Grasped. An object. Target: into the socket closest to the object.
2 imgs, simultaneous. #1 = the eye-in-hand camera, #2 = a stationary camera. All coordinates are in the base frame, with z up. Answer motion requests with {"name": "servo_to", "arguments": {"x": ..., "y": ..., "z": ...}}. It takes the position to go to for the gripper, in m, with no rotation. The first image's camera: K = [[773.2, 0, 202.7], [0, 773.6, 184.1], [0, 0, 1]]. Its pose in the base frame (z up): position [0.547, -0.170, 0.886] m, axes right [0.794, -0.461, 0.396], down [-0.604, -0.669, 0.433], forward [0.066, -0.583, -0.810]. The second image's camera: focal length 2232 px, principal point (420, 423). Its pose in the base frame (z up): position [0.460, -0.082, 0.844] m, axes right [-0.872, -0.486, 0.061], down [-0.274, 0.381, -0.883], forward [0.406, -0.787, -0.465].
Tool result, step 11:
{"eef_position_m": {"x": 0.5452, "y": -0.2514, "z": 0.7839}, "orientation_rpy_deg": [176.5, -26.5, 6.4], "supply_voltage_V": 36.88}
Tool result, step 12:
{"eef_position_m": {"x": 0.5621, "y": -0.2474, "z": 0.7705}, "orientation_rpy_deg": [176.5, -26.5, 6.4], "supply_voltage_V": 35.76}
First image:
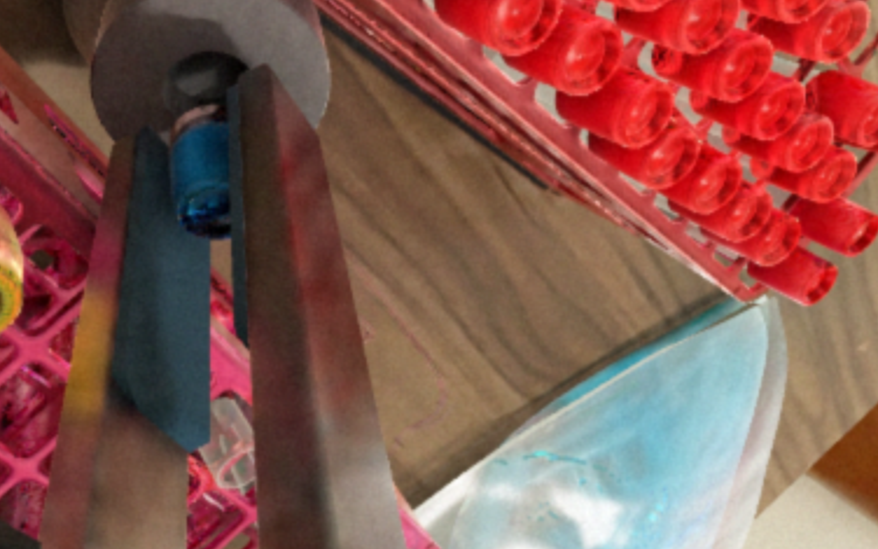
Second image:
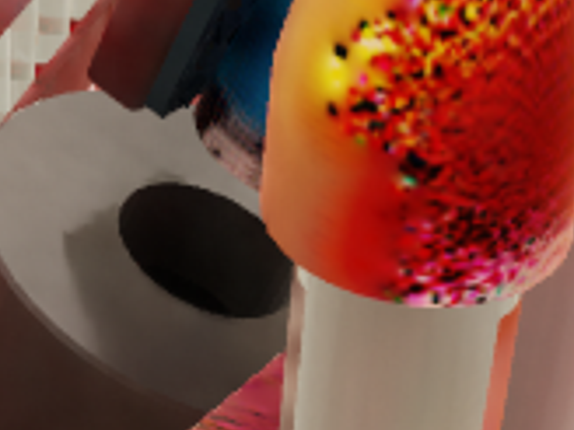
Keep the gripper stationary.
{"name": "servo_to", "arguments": {"x": 0.5621, "y": -0.2474, "z": 0.7705}}
